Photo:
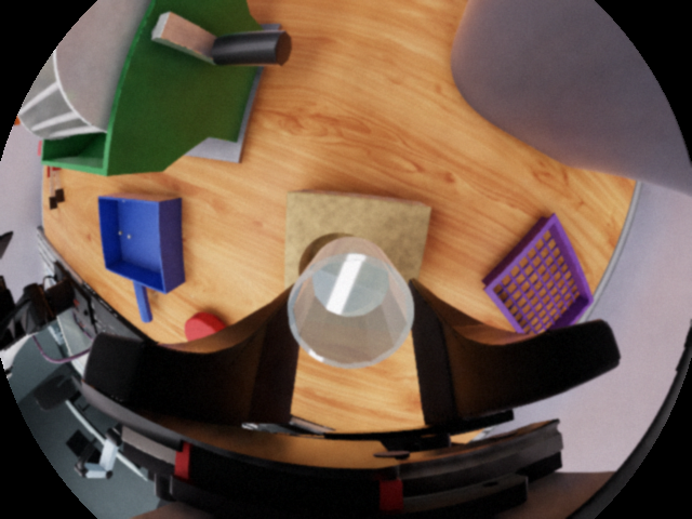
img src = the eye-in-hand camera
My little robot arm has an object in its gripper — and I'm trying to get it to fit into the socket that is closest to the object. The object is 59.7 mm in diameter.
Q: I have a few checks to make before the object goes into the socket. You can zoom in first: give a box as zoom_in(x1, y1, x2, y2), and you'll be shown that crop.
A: zoom_in(290, 180, 480, 370)
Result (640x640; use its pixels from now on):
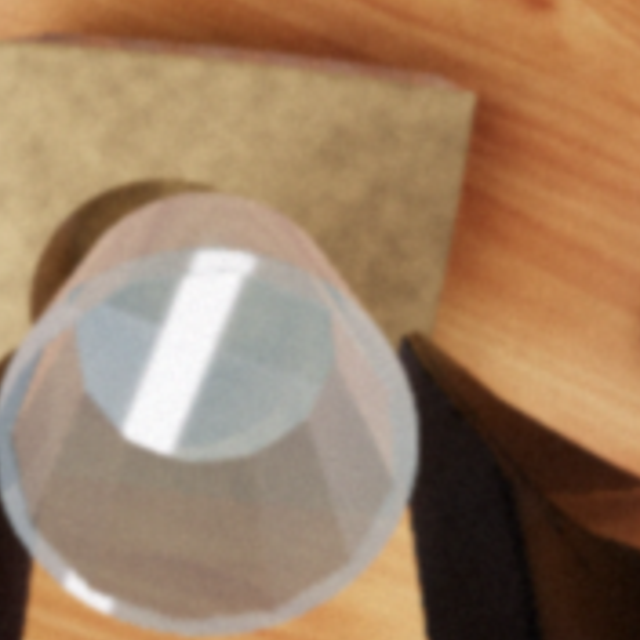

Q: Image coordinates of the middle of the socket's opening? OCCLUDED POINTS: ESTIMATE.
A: (169, 321)

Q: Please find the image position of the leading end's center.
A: (205, 332)

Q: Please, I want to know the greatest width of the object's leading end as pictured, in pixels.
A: 278 px

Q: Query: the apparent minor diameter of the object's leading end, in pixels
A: 266 px

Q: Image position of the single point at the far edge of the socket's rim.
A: (134, 440)

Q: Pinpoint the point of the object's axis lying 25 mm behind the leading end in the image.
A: (205, 369)

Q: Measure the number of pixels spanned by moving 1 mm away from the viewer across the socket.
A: 4.2

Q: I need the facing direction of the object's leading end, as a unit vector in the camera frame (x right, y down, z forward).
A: [0.02, -0.20, 0.98]

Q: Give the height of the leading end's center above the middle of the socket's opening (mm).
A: 5 mm

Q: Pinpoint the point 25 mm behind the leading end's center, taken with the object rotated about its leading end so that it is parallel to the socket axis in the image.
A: (193, 383)

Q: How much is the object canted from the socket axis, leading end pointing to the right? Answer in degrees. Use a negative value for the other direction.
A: -3

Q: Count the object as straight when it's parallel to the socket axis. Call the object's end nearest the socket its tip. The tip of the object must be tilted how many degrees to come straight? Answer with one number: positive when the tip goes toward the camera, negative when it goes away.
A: +8°

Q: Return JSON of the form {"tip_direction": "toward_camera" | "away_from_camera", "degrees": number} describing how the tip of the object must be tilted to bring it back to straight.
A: {"tip_direction": "toward_camera", "degrees": 8}

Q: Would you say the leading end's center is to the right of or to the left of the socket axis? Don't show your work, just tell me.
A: right

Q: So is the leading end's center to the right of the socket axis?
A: yes
